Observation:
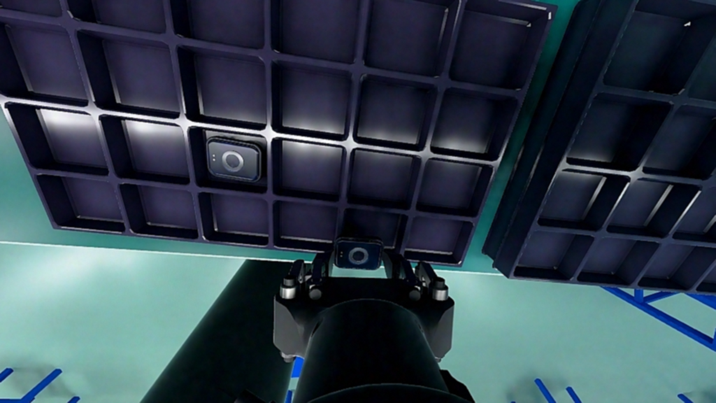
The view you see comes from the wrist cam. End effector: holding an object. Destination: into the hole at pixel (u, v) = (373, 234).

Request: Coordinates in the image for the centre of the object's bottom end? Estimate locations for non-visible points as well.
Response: [358, 250]
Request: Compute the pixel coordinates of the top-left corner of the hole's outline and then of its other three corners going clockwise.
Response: [344, 207], [409, 214], [398, 259], [338, 253]
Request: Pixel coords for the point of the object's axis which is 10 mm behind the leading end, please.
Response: [358, 255]
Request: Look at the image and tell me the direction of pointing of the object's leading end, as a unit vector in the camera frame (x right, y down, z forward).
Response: [-0.02, -0.37, 0.93]
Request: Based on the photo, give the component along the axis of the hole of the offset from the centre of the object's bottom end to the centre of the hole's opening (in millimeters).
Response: 6.0
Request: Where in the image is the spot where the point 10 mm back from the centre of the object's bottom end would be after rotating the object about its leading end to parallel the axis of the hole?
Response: [358, 255]
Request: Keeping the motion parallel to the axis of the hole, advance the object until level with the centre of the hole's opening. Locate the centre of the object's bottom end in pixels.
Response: [358, 246]
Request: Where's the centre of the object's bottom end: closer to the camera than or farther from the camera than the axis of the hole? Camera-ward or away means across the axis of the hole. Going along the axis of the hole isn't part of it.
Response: Farther
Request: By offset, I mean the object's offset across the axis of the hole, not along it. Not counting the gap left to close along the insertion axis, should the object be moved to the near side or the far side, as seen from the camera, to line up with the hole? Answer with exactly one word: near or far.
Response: near
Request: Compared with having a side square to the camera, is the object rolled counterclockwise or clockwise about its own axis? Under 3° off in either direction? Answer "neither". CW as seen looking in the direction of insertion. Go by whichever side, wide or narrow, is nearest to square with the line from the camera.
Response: Clockwise
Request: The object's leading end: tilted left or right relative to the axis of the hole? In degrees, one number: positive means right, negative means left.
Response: 0
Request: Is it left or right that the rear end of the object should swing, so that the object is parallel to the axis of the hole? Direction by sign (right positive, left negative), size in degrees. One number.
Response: 0
